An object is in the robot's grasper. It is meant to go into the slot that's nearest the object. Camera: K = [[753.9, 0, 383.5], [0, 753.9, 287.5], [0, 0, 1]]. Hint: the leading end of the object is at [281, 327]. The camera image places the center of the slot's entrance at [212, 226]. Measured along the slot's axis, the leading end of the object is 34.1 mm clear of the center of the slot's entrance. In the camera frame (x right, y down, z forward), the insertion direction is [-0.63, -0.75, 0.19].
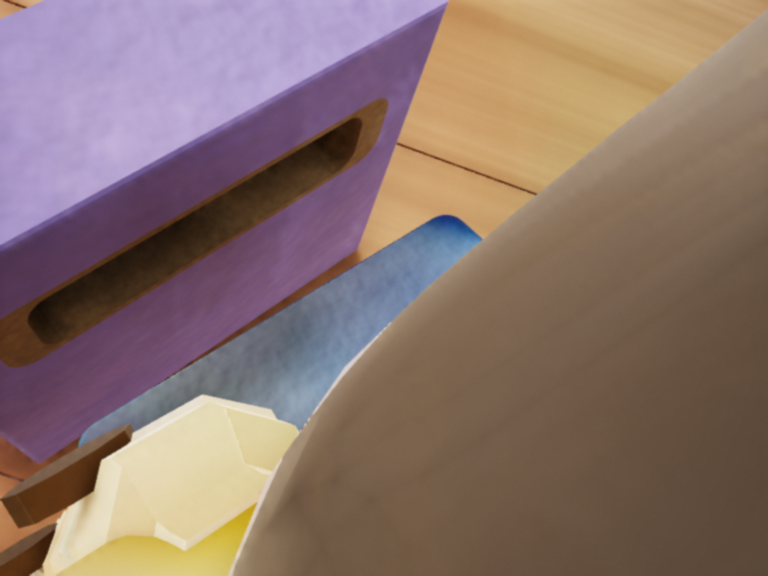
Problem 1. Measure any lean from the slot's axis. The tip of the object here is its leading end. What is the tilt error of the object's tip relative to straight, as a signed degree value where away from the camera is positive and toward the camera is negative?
+15°

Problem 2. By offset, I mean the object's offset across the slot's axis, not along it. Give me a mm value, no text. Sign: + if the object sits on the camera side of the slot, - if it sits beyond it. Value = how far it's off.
25.6
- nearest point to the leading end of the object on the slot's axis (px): [305, 343]
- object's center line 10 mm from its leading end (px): [313, 365]
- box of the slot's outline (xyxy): [20, 110, 366, 351]

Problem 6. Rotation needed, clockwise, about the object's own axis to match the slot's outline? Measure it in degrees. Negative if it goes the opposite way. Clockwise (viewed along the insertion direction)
-1

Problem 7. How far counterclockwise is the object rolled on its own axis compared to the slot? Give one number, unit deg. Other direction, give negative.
-1
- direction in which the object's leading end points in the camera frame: [-0.62, -0.65, 0.43]
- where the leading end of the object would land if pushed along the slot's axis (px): [172, 190]
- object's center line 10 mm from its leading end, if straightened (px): [315, 370]
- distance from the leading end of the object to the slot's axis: 25.7 mm
